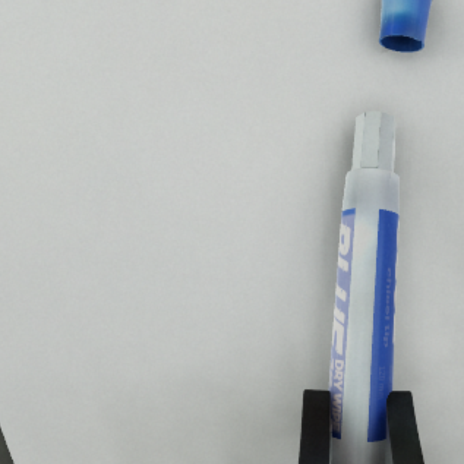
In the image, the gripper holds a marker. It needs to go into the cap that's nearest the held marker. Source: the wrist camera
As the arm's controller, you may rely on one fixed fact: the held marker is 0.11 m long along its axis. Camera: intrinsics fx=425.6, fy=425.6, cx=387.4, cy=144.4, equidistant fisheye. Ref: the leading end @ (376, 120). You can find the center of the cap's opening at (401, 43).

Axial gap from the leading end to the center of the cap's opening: 28.4 mm
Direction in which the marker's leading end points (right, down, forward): [0.05, -0.92, 0.38]
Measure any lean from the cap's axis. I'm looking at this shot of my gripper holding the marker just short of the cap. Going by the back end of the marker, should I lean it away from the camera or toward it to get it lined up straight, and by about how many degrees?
Away from the camera, 14.0°
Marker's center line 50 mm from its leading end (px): (366, 280)
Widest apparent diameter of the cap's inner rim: 42 px
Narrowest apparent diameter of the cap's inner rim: 16 px
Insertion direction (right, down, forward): [0.12, -0.98, 0.15]
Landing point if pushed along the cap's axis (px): (387, 38)
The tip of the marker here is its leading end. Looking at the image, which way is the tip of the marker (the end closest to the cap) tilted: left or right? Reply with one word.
left
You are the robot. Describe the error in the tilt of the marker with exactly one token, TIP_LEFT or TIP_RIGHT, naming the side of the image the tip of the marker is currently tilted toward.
TIP_LEFT
